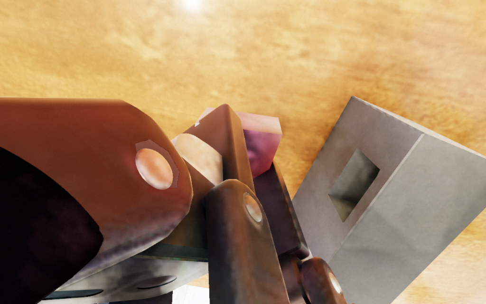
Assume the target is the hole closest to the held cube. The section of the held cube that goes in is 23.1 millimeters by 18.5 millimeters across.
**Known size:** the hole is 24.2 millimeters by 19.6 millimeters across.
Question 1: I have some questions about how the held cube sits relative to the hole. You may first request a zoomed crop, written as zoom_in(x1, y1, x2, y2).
zoom_in(210, 90, 410, 290)
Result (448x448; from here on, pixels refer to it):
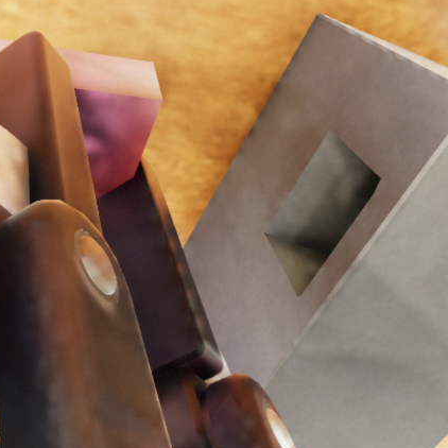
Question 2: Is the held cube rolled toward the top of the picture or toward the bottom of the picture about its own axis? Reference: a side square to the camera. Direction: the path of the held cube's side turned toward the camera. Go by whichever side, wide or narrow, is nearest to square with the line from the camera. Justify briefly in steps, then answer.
Across its leading end, its midline runs from (111, 202) to (157, 79)
Square to the camera, that would run from (113, 212) to (153, 75)
So it's rolled about 24° toward the bottom of the picture
=> down
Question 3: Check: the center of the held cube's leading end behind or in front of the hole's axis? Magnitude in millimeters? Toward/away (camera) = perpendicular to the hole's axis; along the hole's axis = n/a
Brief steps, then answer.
Leading end at (133, 144), hole at (315, 210)
Gap along the axis ≈ 35.1 mm
Pushed straight in, it lands at (322, 214)
Its miss has a component of 8.2 px toward the viewer
Scale that way ≈ 3.43 px/mm
Offset = 8.2 / 3.43 = 2.4 mm
=> in front, 2.4 mm
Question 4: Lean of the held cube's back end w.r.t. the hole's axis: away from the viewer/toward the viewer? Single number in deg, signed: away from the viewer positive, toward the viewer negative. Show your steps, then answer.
If it were straight, the held cube would be seen about 77° from end-on
It's seen about 80° from end-on
Its back end leans 80 - 77 = 3° away from the viewer, so its leading end points toward the viewer
=> 3
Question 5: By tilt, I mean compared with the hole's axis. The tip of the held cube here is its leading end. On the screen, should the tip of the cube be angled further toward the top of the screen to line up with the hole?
No
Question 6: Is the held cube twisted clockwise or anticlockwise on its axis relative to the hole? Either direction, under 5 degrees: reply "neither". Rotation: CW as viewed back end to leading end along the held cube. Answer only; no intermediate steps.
neither
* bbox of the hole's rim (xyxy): [264, 129, 383, 298]
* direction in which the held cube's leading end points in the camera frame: [0.96, 0.27, 0.07]
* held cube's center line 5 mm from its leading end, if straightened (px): (105, 133)
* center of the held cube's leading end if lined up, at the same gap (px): (130, 142)
